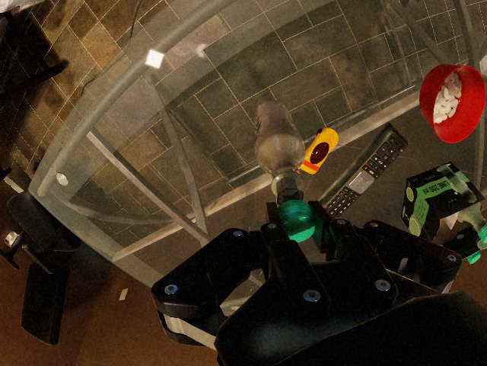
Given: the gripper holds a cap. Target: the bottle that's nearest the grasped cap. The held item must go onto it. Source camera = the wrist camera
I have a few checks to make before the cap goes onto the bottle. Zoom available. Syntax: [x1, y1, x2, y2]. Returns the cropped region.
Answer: [230, 170, 330, 270]
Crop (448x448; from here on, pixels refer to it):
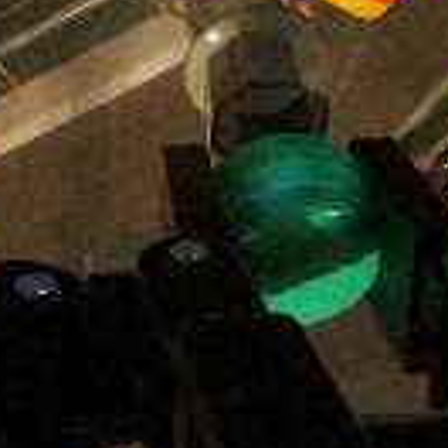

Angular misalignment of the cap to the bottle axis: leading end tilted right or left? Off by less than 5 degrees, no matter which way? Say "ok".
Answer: ok

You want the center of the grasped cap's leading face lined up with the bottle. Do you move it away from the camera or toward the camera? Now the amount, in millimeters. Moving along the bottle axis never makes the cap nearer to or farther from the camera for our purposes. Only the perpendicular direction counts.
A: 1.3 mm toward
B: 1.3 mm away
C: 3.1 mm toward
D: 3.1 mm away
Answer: C

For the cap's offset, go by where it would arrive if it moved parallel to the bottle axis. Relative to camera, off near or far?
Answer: Far

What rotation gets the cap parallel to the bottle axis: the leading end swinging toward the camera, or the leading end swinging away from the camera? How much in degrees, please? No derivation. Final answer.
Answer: toward, 1 degree

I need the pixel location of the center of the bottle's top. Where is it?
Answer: (270, 128)

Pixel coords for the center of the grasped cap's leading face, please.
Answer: (281, 194)

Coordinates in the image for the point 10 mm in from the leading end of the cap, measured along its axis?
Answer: (291, 241)

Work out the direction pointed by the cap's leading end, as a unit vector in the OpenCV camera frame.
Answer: [0.01, -0.59, 0.81]

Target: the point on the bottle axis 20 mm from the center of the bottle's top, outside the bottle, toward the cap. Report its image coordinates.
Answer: (286, 217)

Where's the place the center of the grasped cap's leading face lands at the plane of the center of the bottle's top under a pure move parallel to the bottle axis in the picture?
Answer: (272, 142)
